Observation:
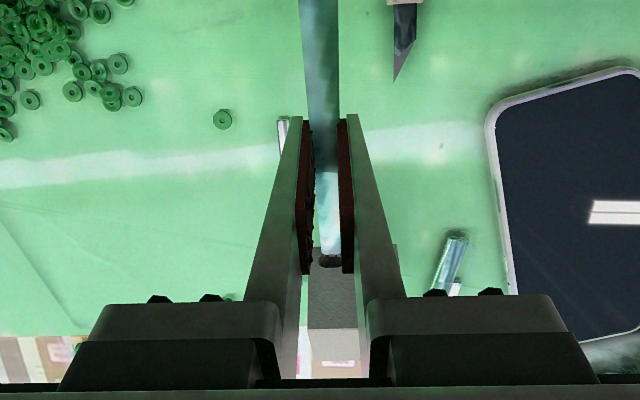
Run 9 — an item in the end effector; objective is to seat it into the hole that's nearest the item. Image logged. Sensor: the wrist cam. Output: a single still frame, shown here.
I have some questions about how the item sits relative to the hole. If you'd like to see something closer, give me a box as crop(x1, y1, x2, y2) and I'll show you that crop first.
crop(280, 180, 380, 280)
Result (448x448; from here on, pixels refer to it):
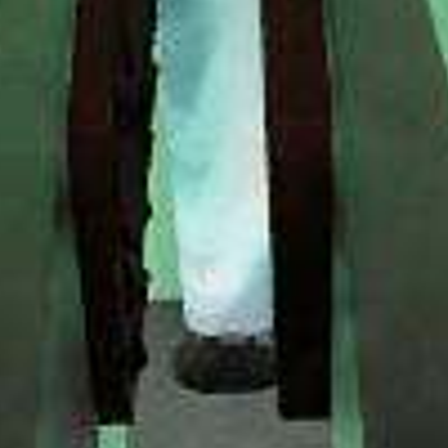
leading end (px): (231, 318)
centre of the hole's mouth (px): (229, 361)
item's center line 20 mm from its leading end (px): (224, 206)
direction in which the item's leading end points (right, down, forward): [0.05, 0.60, 0.80]
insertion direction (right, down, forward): [0.06, 0.60, 0.80]
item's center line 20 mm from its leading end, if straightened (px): (222, 206)
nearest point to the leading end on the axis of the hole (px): (228, 342)
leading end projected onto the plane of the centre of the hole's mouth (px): (232, 338)

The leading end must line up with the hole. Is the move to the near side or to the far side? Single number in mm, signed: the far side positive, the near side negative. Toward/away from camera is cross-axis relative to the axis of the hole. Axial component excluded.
-3

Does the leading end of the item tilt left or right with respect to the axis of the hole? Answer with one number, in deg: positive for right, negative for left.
-1
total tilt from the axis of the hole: 1°
